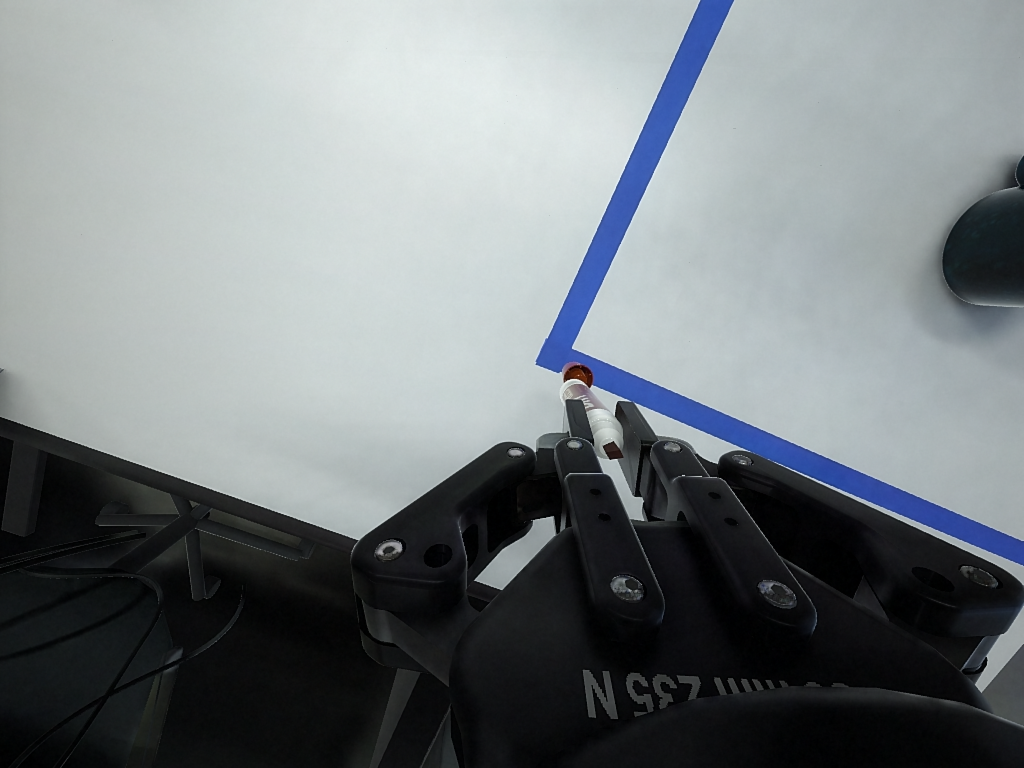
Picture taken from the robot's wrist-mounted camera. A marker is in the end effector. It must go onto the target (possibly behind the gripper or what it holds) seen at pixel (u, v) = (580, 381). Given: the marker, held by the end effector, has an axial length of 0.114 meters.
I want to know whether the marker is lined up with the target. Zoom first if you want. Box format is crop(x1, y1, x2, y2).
crop(520, 340, 620, 440)
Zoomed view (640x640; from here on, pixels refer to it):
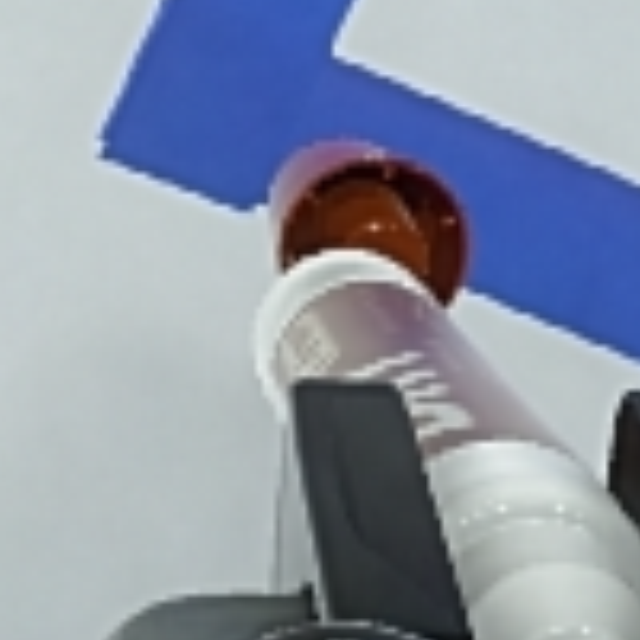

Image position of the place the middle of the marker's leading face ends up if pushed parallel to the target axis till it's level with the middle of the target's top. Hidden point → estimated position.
[340, 333]

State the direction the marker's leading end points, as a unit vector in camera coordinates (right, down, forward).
[0.03, -0.16, 0.99]

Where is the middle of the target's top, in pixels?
[384, 263]

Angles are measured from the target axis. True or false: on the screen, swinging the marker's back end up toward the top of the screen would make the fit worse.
True

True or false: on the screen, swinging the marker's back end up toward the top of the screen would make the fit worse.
True

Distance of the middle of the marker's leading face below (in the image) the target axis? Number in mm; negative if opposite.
6.9

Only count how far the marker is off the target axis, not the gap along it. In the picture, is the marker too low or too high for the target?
It's too low in the picture.

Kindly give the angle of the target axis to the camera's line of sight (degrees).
17

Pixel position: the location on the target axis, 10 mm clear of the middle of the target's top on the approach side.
[403, 287]

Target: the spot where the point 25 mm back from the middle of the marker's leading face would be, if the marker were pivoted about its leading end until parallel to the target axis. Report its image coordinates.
[392, 414]

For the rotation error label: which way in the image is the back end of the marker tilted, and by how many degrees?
Left, 3°

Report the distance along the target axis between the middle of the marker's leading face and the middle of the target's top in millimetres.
3.0 mm

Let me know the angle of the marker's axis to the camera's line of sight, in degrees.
13

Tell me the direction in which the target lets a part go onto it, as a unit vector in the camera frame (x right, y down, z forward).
[-0.01, -0.23, 0.97]

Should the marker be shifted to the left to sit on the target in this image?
No

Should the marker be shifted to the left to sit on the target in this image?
No

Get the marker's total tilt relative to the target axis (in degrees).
5
